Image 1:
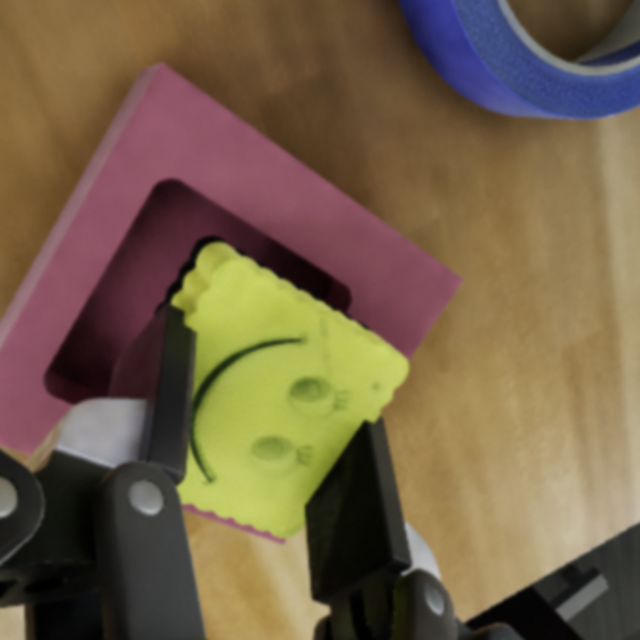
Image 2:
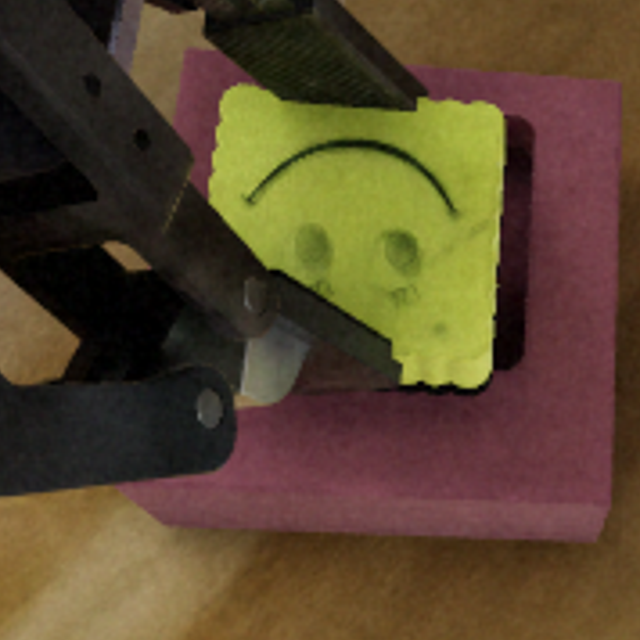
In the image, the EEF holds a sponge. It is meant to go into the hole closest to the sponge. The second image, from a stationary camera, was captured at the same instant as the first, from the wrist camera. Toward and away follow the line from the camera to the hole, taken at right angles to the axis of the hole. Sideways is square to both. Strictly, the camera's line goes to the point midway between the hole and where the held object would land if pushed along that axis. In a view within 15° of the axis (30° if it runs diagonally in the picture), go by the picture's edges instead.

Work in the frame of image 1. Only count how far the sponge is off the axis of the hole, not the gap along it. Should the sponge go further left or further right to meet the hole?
left
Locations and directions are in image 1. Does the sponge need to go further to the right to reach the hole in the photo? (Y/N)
N
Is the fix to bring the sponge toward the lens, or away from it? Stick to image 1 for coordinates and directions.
Toward the lens, 9.8 mm.
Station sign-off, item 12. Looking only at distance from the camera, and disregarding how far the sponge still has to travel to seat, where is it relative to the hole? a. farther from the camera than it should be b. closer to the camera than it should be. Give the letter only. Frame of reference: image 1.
a
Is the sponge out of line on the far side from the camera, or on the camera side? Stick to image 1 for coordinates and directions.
On the far side from the camera, 9.8 mm.
